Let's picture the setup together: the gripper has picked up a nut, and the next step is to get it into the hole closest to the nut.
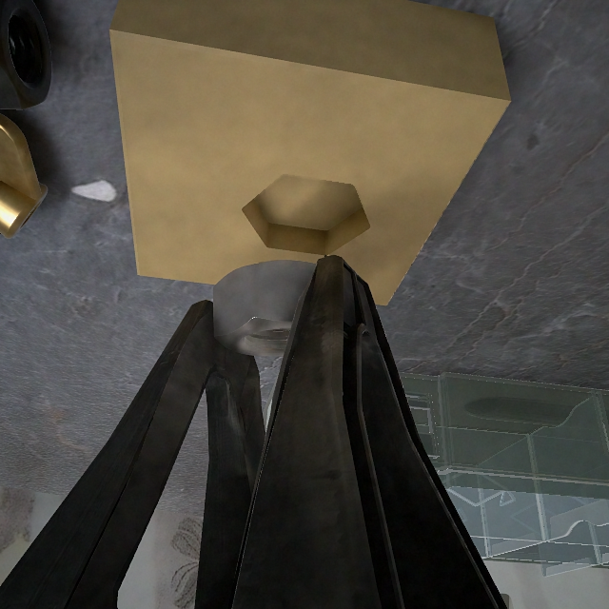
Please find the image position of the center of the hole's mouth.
[307, 218]
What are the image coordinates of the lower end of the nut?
[277, 281]
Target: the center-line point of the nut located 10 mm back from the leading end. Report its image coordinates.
[280, 327]
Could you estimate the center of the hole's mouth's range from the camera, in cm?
13.6 cm
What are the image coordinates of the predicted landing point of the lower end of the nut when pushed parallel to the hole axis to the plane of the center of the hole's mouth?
[282, 208]
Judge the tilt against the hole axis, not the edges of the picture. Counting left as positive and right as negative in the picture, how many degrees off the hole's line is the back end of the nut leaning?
-7°
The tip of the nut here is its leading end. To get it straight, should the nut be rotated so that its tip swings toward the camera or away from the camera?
Away from the camera
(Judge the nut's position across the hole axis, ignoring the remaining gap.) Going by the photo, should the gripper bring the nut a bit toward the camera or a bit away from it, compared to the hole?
A bit away from the camera, 3.1 mm.
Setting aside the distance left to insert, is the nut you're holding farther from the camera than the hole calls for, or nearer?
Nearer
